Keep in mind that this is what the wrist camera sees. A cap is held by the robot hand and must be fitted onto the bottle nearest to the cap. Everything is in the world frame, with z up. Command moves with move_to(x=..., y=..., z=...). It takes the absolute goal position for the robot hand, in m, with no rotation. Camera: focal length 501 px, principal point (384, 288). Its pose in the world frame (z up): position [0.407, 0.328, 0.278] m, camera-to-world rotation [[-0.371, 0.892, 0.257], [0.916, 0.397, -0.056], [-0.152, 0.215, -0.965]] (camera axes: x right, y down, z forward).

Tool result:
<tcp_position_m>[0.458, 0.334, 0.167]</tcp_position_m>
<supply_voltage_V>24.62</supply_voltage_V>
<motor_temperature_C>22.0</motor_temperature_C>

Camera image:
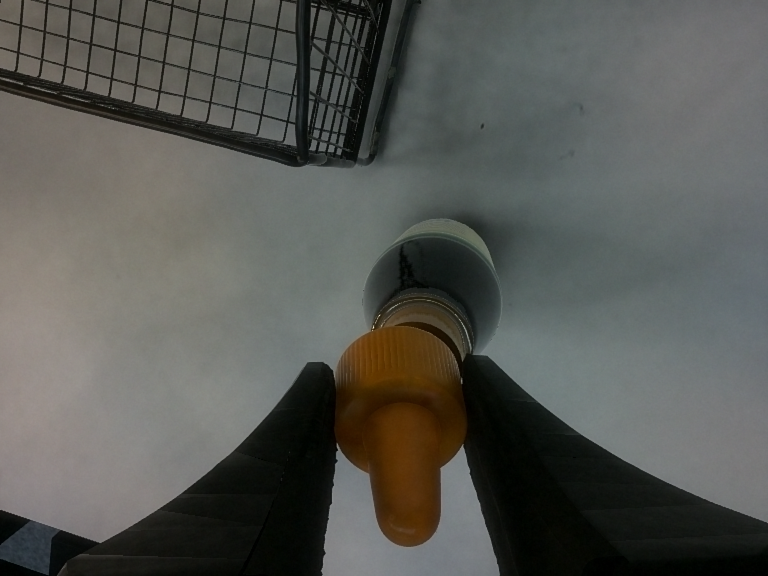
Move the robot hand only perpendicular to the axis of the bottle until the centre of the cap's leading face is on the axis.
move_to(x=0.456, y=0.338, z=0.167)
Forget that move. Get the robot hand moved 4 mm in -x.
move_to(x=0.454, y=0.334, z=0.167)
